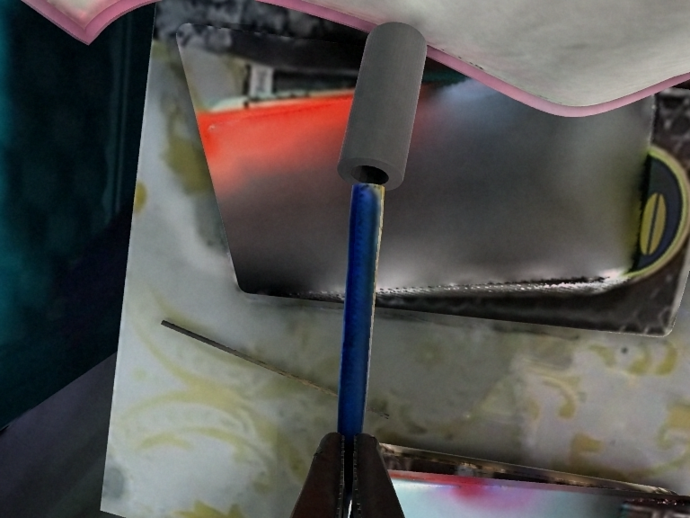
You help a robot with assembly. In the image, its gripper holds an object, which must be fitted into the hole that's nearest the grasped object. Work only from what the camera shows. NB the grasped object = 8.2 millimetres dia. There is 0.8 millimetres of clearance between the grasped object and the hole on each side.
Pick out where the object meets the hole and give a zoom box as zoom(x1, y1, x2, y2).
zoom(290, 150, 460, 320)
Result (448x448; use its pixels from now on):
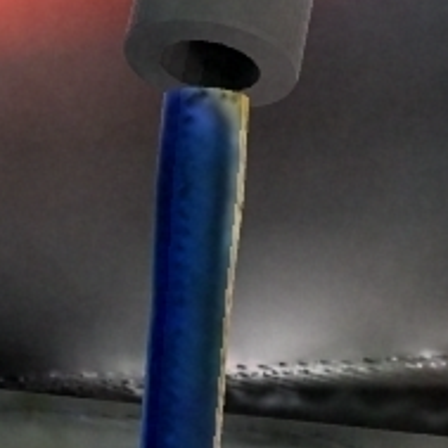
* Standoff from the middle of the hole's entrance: 4 mm
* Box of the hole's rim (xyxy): [159, 40, 260, 91]
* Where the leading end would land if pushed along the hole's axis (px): (214, 58)
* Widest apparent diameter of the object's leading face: 86 px
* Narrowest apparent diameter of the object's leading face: 19 px
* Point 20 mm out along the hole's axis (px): (168, 262)
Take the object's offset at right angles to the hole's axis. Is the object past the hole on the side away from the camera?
No
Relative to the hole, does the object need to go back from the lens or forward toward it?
Back from the lens, 2 mm.
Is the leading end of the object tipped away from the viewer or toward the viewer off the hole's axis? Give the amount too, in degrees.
13.0° toward
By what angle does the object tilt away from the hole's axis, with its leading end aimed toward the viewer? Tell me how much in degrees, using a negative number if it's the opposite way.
+13.0
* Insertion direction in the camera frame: [0.20, -0.94, 0.26]
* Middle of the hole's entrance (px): (209, 67)
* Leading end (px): (206, 97)
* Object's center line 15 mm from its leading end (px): (193, 257)
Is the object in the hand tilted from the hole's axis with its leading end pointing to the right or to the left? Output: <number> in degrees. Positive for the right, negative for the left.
-7.3
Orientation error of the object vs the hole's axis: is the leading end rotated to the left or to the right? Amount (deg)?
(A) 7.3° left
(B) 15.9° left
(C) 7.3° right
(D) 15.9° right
A
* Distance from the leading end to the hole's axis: 2 mm
